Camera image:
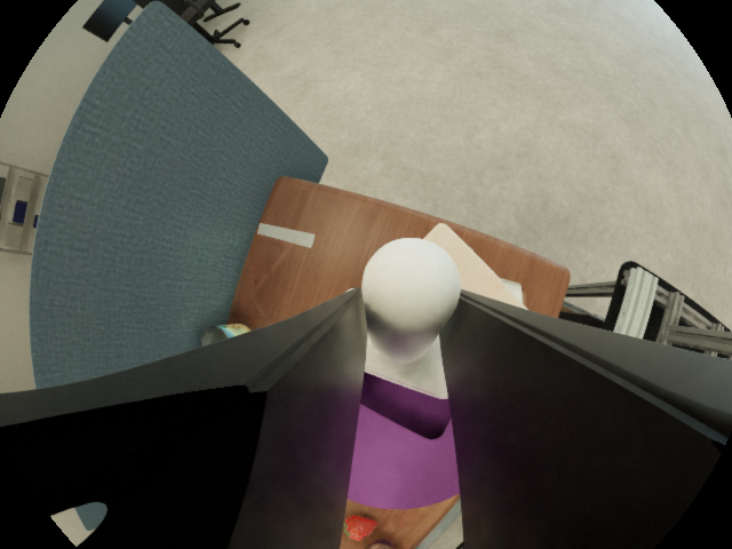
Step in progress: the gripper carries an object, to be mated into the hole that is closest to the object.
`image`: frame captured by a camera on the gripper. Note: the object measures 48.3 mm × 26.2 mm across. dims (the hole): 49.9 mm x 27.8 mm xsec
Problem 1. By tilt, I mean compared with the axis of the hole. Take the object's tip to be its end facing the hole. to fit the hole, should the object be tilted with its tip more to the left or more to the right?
right

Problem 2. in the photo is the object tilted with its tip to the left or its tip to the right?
left

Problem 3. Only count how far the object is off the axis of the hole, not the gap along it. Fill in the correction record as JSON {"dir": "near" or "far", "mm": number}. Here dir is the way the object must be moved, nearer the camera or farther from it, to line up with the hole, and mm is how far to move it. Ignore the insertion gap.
{"dir": "near", "mm": 8}

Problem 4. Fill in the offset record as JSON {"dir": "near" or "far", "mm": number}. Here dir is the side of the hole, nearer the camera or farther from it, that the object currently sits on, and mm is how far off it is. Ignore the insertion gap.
{"dir": "far", "mm": 8}

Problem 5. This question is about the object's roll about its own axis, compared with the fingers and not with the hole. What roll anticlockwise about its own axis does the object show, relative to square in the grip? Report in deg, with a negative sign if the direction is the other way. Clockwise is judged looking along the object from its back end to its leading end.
-21

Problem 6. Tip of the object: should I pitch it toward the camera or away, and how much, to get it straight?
Toward, 12°

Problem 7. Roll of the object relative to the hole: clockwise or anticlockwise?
Anticlockwise

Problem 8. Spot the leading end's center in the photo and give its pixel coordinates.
(397, 345)

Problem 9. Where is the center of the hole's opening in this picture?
(396, 382)

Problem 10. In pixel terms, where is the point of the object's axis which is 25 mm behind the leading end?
(403, 320)

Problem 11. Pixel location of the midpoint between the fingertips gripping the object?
(400, 300)

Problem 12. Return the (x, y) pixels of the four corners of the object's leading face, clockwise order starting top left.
(349, 291), (470, 333), (450, 402), (319, 353)

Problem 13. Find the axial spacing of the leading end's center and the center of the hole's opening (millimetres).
14

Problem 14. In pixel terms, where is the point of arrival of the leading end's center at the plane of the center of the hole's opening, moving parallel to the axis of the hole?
(402, 358)

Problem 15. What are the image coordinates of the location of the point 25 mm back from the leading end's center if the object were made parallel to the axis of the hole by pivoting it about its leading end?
(385, 310)

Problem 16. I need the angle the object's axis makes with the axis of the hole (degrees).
14
